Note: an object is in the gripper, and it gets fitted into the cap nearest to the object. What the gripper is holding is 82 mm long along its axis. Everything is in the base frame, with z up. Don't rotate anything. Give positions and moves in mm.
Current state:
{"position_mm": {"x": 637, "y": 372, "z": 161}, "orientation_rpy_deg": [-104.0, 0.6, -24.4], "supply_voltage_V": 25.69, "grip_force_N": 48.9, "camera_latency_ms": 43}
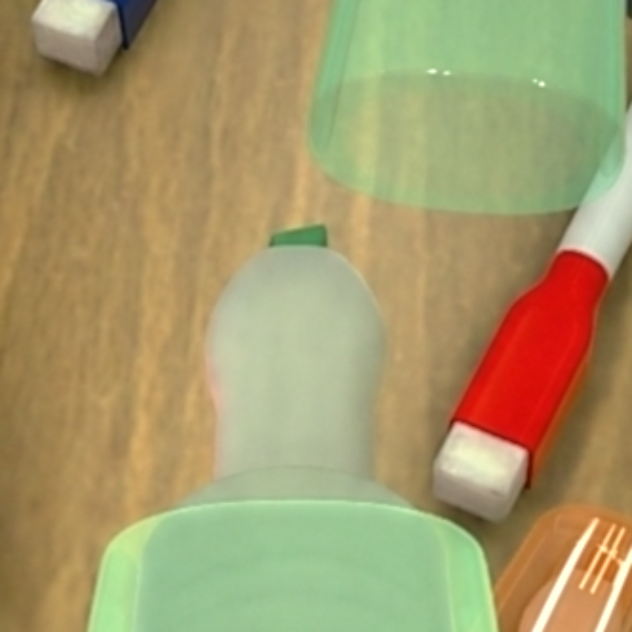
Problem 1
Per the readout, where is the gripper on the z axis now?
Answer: 161
